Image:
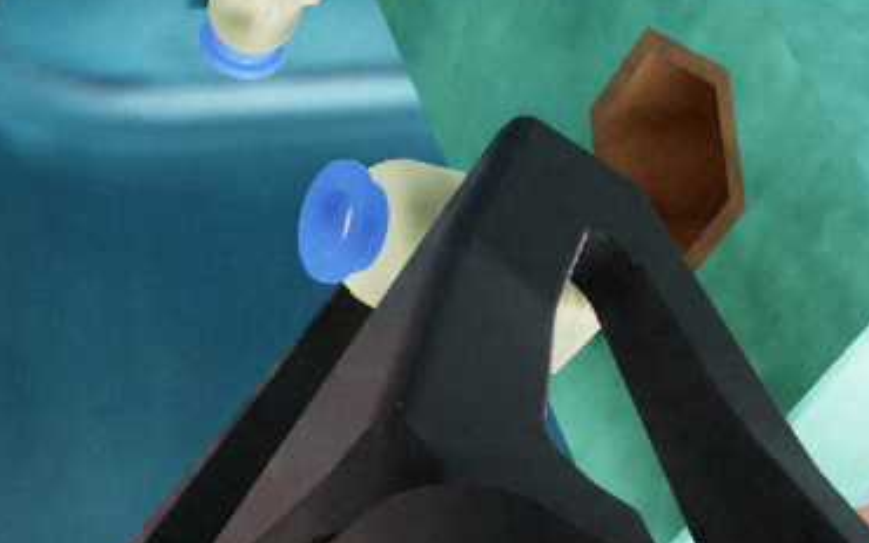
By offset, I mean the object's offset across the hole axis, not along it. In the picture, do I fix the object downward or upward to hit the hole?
Fix it upward in the picture.
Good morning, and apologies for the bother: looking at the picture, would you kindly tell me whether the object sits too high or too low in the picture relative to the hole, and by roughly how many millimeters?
Too low, by 10 mm
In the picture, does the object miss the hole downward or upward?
It misses downward in the picture.
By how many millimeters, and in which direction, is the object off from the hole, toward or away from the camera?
3 mm away from the camera
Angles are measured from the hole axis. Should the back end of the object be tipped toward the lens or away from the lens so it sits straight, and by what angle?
Away from the lens, 3°
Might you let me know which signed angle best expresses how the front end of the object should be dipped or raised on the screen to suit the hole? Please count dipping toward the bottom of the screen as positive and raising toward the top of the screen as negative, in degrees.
-11°
